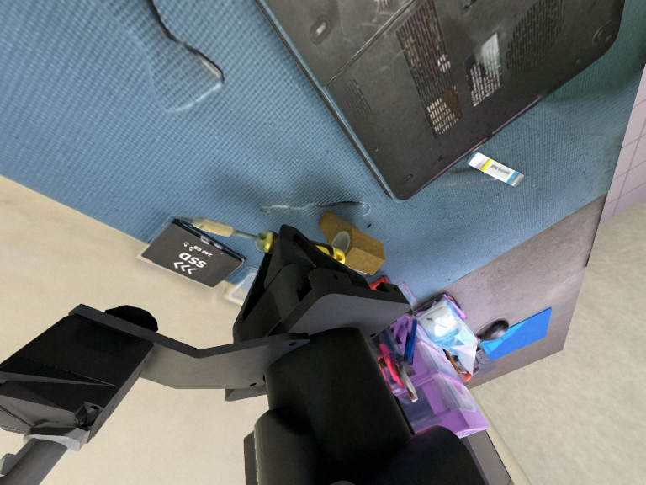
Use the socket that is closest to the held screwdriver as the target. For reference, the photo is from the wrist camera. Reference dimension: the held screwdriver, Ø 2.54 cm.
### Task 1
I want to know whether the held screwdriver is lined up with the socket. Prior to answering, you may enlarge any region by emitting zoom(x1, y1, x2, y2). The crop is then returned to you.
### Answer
zoom(260, 200, 370, 310)
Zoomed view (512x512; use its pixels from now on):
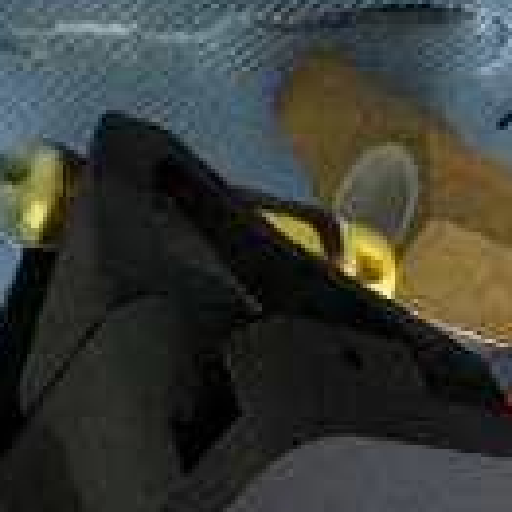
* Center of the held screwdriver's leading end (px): (377, 282)
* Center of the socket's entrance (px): (371, 207)
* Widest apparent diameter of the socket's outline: 113 px
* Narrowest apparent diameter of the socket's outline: 64 px
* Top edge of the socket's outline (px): (393, 154)
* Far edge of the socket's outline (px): (342, 197)
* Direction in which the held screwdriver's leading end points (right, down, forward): [0.78, 0.23, 0.58]
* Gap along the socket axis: 3 mm
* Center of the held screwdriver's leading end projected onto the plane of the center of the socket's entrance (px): (387, 285)
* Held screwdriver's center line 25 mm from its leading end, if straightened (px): (285, 247)

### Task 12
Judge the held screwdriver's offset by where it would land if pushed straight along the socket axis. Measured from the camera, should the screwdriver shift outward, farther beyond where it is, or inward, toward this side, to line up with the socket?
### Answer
Outward

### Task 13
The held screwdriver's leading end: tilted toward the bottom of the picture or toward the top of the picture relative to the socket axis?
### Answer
Up

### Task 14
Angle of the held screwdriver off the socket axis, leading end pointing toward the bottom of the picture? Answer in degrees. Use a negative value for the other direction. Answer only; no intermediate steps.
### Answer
-4

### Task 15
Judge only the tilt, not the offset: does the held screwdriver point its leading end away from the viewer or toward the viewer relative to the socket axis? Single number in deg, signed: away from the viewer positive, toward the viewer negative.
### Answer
6

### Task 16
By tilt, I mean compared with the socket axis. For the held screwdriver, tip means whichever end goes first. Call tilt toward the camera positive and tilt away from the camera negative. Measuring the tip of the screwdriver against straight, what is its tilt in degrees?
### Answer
-6°
